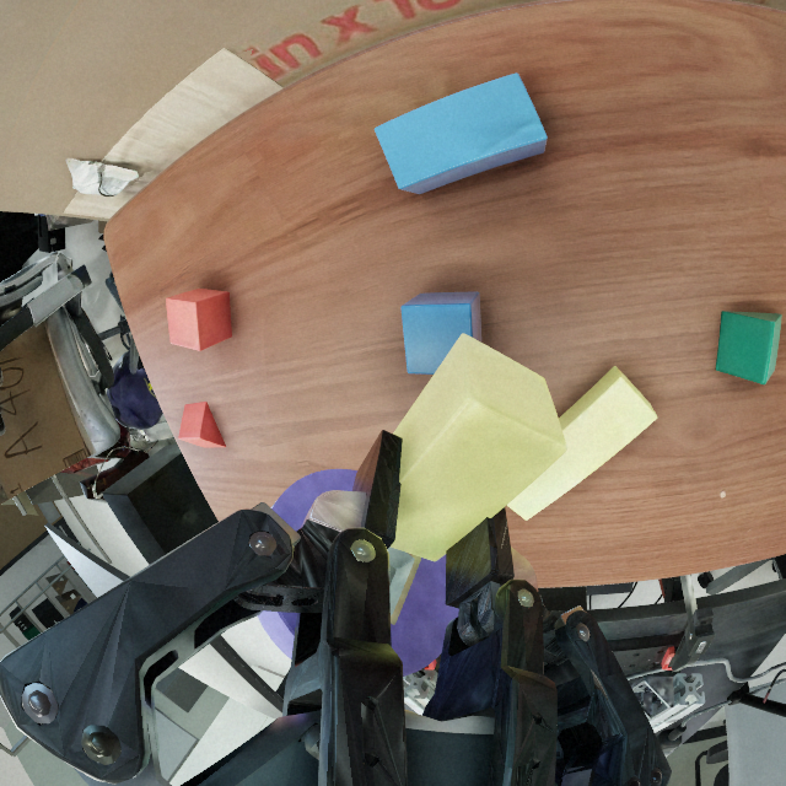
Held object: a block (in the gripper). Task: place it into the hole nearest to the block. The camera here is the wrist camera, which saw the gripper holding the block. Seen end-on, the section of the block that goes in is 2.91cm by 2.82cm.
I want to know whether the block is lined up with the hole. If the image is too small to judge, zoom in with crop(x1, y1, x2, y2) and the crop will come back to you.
crop(230, 240, 650, 660)
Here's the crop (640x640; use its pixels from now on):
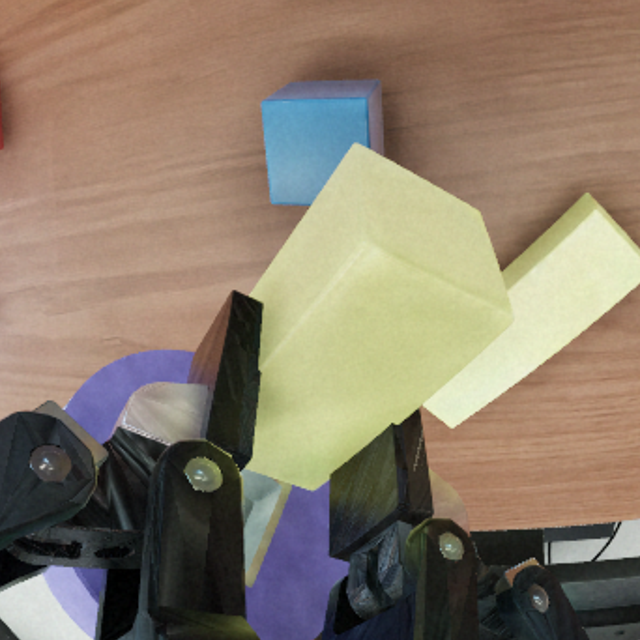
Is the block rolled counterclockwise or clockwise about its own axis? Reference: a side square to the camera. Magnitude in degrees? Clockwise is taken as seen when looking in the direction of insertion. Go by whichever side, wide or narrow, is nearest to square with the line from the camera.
29° counterclockwise
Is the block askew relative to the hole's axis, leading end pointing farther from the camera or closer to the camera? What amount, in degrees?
6° farther
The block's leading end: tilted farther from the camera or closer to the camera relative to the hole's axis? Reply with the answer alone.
Farther
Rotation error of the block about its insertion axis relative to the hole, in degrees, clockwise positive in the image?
-16
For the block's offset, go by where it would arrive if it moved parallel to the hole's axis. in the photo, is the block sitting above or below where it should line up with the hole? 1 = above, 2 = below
1
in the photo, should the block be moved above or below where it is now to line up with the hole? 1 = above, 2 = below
2
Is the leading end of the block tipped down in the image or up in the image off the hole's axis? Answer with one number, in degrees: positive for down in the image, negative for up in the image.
5
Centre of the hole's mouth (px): (221, 496)
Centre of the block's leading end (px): (261, 417)
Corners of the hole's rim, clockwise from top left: (198, 422), (282, 486), (246, 574), (148, 506)
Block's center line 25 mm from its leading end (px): (320, 353)
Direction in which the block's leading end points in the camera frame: [-0.44, 0.69, 0.58]
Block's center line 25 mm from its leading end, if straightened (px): (335, 357)
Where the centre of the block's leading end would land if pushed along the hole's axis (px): (198, 465)
